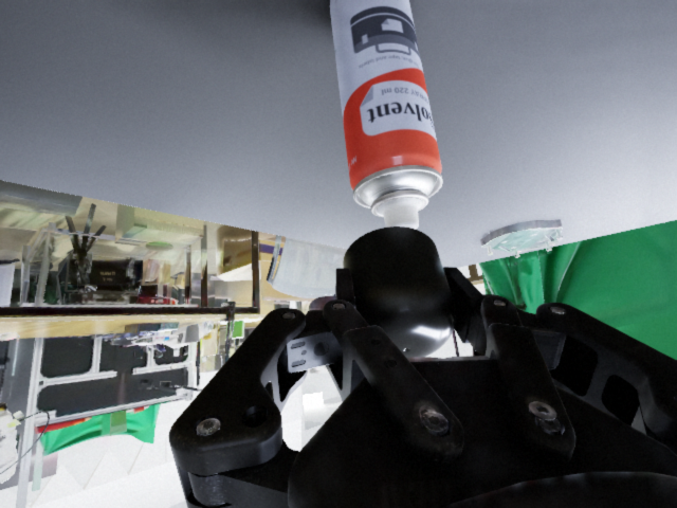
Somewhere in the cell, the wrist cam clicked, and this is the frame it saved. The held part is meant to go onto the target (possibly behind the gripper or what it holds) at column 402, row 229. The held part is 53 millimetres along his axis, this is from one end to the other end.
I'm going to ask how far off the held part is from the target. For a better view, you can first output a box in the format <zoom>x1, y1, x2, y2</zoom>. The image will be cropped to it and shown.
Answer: <zoom>310, 200, 480, 370</zoom>
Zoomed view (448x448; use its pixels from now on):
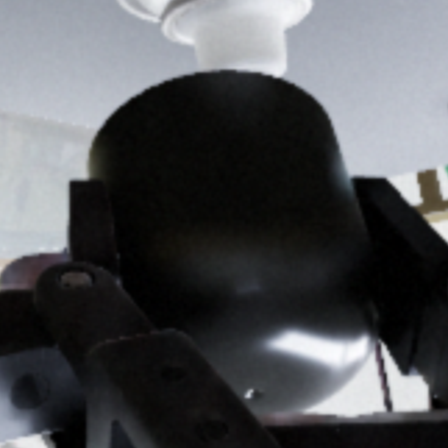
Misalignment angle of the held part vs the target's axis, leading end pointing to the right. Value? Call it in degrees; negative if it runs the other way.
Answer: -2.7
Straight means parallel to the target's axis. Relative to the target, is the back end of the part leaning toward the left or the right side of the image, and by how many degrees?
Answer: Toward the right side, 2.7 degrees
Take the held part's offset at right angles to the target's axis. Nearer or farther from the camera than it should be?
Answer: farther
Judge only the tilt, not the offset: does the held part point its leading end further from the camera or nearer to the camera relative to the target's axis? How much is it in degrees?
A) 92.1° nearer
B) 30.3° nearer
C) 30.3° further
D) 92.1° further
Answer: C
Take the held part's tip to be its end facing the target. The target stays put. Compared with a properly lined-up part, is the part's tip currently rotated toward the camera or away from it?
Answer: The tip is rotated 30.3° away from the camera.
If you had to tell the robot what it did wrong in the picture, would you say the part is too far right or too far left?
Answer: I'd say it's too far left.
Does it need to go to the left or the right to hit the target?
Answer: right
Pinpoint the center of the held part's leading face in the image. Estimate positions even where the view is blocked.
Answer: (210, 162)
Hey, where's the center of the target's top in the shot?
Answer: (244, 77)
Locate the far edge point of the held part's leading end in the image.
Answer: (226, 236)
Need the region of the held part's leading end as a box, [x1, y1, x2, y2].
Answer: [87, 68, 335, 239]
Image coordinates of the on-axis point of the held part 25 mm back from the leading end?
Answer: (228, 258)
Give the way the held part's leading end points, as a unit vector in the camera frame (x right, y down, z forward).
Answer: [-0.03, -0.71, 0.70]
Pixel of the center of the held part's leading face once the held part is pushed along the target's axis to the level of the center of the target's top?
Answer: (199, 88)
